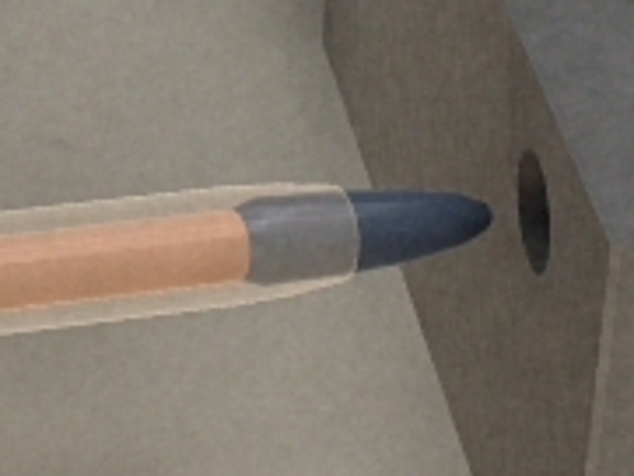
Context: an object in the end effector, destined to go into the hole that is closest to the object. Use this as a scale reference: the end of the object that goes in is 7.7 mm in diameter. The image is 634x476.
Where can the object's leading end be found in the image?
(490, 215)
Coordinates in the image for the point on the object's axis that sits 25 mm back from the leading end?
(143, 256)
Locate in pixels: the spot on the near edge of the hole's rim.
(549, 209)
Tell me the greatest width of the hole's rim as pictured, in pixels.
130 px
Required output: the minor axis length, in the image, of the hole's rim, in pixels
31 px
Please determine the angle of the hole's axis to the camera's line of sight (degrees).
76 degrees
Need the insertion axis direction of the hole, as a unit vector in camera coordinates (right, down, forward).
[0.99, -0.09, 0.05]
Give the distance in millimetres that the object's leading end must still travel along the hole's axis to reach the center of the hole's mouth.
2 mm
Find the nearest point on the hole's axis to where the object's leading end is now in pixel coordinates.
(500, 214)
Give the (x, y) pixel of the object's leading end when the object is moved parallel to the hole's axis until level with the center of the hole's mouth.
(522, 212)
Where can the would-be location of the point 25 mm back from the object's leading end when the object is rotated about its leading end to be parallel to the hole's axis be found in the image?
(121, 249)
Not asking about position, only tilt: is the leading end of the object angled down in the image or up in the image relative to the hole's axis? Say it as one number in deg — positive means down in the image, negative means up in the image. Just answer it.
-1
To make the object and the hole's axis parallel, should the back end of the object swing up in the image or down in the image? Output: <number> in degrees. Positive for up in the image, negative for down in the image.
1
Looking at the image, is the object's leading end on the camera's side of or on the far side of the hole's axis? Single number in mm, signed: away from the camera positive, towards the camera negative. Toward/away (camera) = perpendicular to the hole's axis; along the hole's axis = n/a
3
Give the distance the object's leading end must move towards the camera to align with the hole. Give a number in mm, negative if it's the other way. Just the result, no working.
3
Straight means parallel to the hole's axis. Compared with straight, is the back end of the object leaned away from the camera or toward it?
Toward the camera
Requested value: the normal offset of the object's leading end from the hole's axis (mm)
3 mm
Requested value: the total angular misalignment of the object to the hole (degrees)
14 degrees
